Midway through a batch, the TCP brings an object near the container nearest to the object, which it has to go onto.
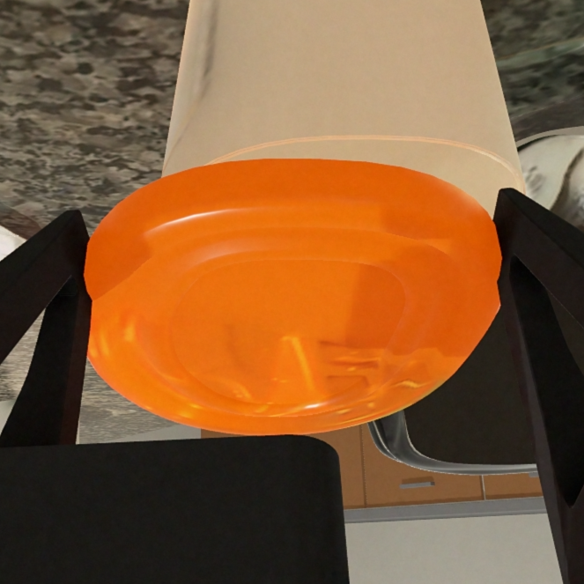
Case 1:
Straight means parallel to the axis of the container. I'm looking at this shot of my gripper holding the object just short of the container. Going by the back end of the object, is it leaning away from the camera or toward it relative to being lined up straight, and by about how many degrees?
Toward the camera, 11°
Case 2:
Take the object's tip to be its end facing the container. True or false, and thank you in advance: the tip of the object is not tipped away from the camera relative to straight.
False
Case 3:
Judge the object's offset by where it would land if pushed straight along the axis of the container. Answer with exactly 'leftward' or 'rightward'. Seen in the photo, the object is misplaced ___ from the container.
leftward
